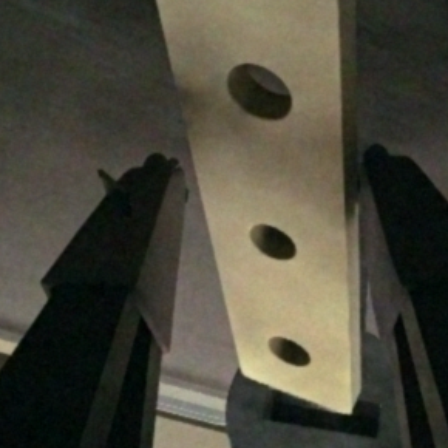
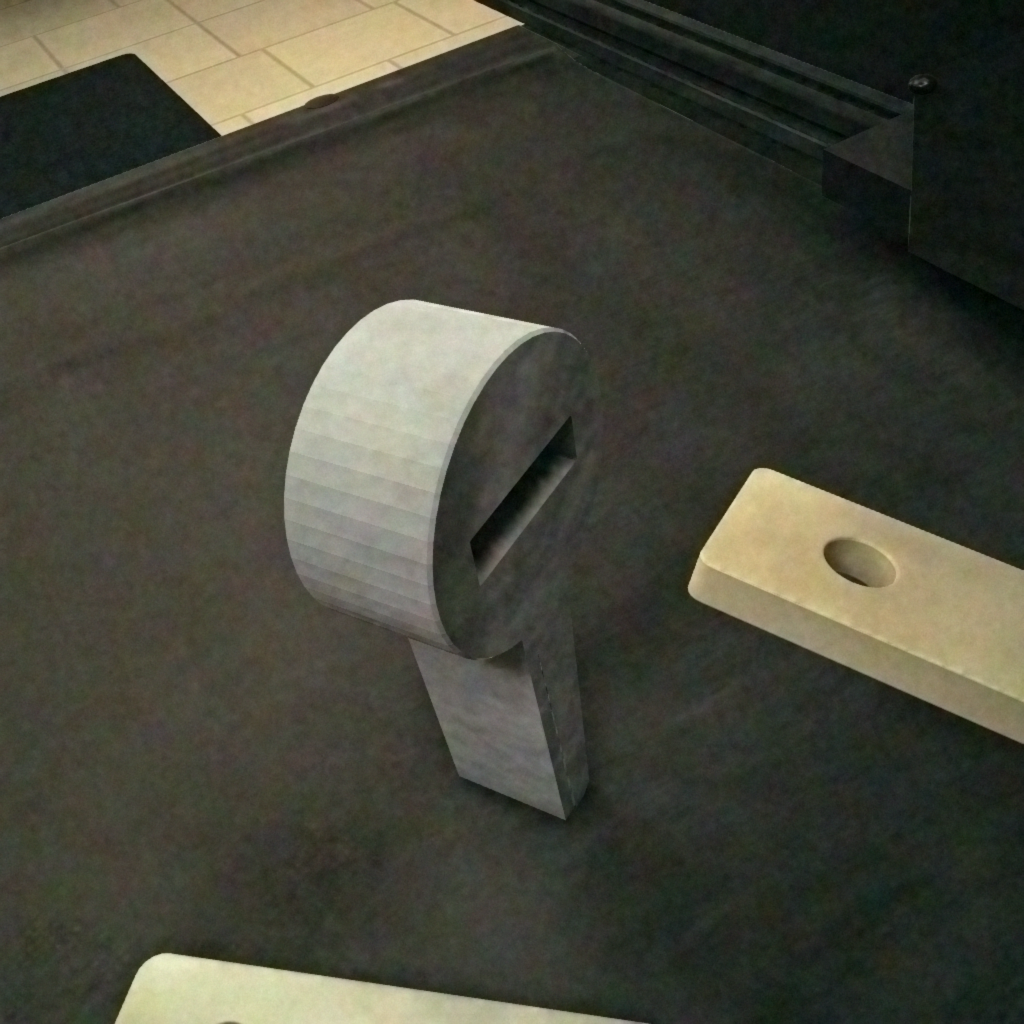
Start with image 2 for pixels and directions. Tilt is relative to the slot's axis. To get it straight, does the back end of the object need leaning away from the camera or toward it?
Toward the camera
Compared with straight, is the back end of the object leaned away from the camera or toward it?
Away from the camera
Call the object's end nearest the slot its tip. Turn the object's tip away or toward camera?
away
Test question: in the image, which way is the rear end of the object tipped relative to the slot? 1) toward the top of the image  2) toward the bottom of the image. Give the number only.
2
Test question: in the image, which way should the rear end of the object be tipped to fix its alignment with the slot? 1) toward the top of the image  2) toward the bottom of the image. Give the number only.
1
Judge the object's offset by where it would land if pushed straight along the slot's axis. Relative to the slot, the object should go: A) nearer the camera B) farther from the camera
A
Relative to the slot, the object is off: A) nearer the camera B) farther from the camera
B
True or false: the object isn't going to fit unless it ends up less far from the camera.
True
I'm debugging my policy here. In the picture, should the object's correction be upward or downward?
Downward
